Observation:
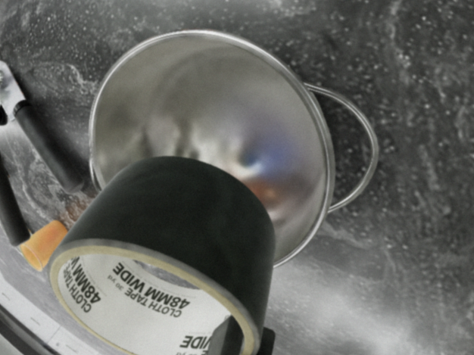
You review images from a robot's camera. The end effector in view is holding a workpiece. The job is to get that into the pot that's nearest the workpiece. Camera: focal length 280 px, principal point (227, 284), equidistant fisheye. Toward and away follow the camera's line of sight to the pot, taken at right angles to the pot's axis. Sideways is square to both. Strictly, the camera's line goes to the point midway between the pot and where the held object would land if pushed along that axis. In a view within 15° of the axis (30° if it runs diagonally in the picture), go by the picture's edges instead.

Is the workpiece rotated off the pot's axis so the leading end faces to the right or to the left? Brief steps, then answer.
Leading end at (182, 238)
30 mm back along its center line: (161, 287)
If it were straight, that would be at (147, 280)
The difference has a component of 14.1 px to the right
At about 2.41 px/mm, that's 14.1 / 2.41 = 5.9 mm
Its rear end leans asin(5.9 / 30) = 11° that way, so its leading end points to the left
So: Left

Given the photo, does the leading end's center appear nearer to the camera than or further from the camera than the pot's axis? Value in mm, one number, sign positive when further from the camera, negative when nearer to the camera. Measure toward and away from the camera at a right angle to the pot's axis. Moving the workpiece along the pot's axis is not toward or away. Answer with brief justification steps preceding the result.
Leading end at (182, 238), pot at (187, 171)
Gap along the axis ≈ 9.6 mm
Pushed straight in, it lands at (192, 227)
Its miss has a component of 36.5 px further from the camera
Scale that way ≈ 1.6 px/mm
Offset = 36.5 / 1.6 = 22.8 mm
So: +22.8
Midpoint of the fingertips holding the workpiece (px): (243, 331)
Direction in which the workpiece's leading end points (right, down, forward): [0.20, -0.77, 0.61]
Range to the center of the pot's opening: 12.6 cm
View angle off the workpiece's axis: 47 degrees
